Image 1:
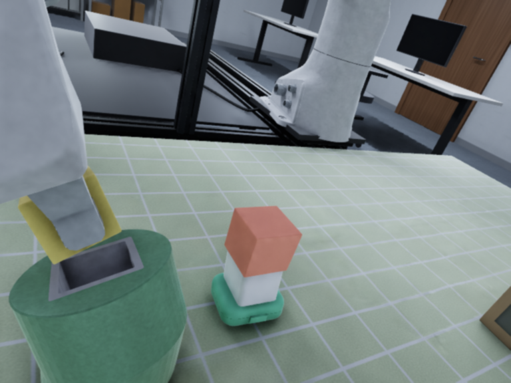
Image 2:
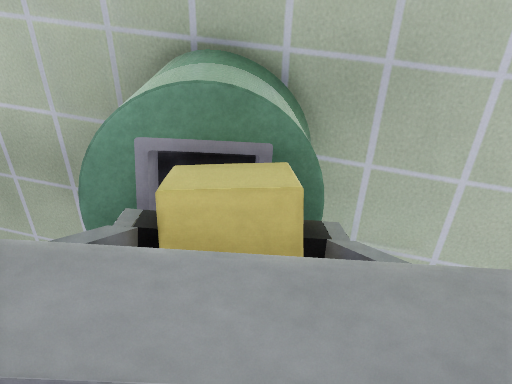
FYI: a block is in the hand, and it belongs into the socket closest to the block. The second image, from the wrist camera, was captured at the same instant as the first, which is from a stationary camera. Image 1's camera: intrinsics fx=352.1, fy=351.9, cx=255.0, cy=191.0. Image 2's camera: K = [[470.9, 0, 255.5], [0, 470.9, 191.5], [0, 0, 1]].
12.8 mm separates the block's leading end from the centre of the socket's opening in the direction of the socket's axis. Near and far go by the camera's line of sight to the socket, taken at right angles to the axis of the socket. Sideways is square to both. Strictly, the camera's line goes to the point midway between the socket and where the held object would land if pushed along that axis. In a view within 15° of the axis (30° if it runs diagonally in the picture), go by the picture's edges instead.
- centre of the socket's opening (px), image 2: (202, 204)

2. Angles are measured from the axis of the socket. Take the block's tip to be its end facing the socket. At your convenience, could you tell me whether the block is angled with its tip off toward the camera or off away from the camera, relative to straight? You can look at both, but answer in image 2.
Away

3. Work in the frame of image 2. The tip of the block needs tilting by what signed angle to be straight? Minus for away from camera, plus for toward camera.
+9°
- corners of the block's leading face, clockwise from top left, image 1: (51, 241), (111, 213), (122, 231), (53, 265)
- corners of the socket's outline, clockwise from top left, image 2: (147, 149), (259, 155), (253, 254), (149, 251)
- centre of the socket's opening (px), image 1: (95, 264)
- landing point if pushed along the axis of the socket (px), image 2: (232, 203)

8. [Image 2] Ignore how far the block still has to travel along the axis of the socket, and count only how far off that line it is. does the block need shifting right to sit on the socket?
no

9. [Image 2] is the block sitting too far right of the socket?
yes
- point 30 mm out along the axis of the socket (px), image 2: (195, 249)
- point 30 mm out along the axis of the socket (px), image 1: (78, 213)

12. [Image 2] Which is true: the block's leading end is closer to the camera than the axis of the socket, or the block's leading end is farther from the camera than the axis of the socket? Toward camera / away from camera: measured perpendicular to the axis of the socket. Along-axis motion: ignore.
closer

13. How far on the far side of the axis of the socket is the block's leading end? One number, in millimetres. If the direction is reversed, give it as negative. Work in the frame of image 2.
-1
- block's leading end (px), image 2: (232, 219)

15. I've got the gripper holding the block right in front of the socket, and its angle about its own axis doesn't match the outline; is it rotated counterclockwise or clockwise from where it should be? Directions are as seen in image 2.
It's rotated 4° counterclockwise from where it should be.
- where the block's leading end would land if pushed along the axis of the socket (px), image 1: (92, 257)
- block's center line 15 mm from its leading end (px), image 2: (233, 235)
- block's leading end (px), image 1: (85, 236)
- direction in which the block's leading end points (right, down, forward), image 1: [0.27, 0.88, 0.40]

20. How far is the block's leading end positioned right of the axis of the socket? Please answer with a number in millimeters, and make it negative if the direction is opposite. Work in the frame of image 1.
0

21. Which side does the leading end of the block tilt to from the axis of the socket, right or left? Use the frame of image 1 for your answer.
right
